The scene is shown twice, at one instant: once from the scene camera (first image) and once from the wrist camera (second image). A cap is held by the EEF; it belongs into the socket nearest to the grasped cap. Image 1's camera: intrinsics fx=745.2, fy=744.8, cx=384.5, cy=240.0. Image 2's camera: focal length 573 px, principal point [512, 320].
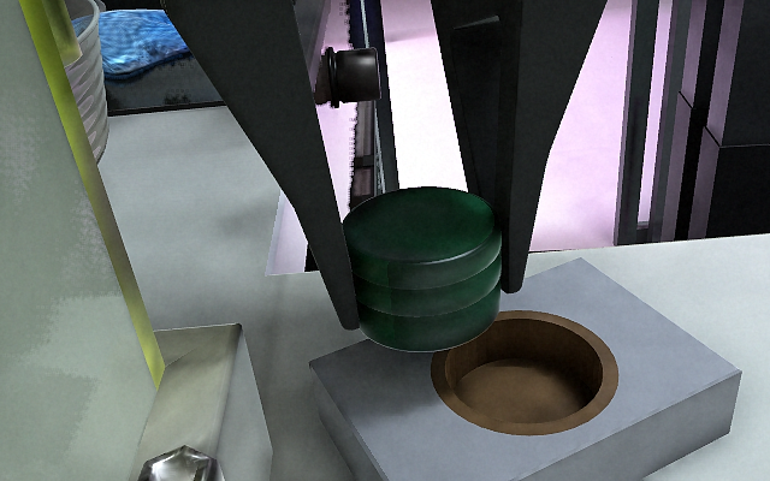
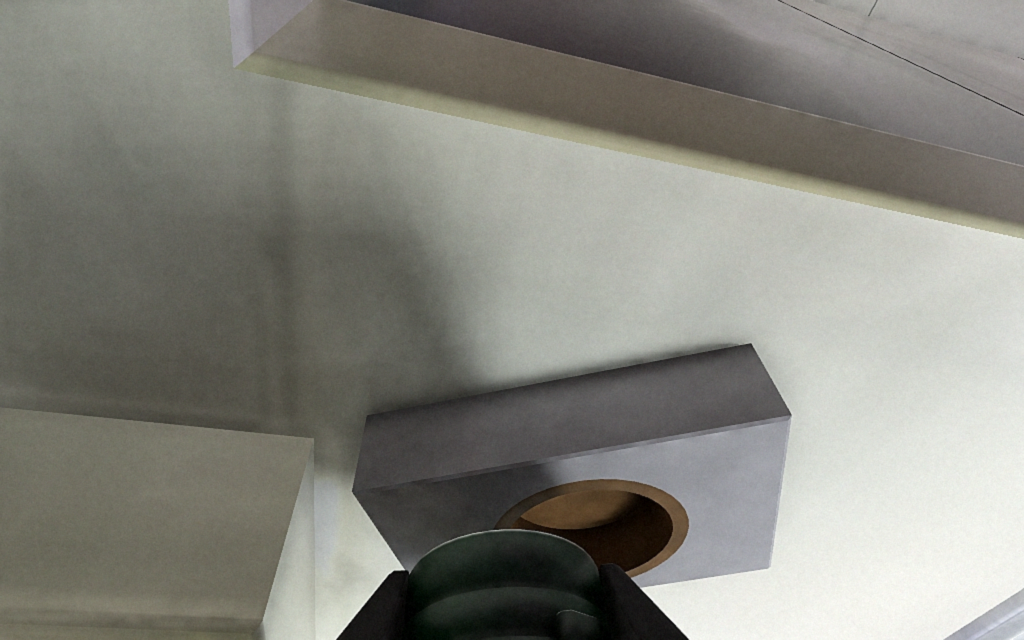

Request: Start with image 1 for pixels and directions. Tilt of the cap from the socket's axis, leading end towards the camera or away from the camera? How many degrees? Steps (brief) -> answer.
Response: Leading end at [425, 305]
20 mm back along its center line: [419, 230]
If it were straight, that would be at [419, 231]
The difference has a component of 0.5 px away from the camera
At about 2.41 px/mm, that's 0.5 / 2.41 = 0.2 mm
Its tail end leans asin(0.2 / 20) = 1° that way, so its leading end points towards the camera
Answer: Towards, 1°

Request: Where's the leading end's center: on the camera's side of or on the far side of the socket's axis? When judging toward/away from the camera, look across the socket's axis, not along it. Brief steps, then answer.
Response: Image 1: leading end at [425, 305], socket at [522, 366]
Image 2: leading end at [503, 580], socket at [589, 538]
Let g be the gap along the axis, d the offset away from image 1's camera, and s the offset to the right in image 1
s ≈ -21.7 mm
In image 1 it looks 13.2 mm out along the axis: 0.75 g + 0.66 d + 0.05 s = 13.2
In image 2 it looks 5.0 mm out along the axis: 0.87 g - 0.43 d + 0.23 s = 5.0
Solving: g = 14.2 mm, d = 5.5 mm
Answer: Far side

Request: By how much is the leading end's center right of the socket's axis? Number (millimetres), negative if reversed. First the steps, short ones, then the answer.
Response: Leading end at [425, 305], socket at [522, 366]
Gap along the axis ≈ 14.3 mm
Pushed straight in, it lands at [429, 352]
Its miss has a component of 92.8 px left
Scale that way ≈ 4.27 px/mm
Offset = 92.8 / 4.27 = 21.7 mm
Answer: -21.7

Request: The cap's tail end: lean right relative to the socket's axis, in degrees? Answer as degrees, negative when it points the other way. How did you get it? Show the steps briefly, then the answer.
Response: Leading end at [425, 305]
20 mm back along its center line: [419, 230]
If it were straight, that would be at [419, 231]
The difference has a component of 0.2 px right
At about 4.61 px/mm, that's 0.2 / 4.61 = 0.0 mm
Its tail end leans asin(0.0 / 20) = 0° that way
Answer: 0

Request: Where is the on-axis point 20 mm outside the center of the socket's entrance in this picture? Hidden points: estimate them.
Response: [522, 296]

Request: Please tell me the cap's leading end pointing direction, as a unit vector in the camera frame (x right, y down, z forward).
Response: [0.09, 0.85, 0.52]

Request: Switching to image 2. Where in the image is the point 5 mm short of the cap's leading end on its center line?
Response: [504, 608]

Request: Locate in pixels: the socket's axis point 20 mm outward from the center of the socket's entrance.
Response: [605, 637]

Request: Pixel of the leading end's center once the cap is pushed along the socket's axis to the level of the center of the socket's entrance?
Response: [500, 510]

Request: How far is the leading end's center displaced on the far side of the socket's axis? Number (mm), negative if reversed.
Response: -13.8

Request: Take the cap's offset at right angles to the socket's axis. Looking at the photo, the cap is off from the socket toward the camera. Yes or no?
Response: Yes

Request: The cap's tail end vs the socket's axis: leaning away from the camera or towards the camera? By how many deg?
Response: 0°
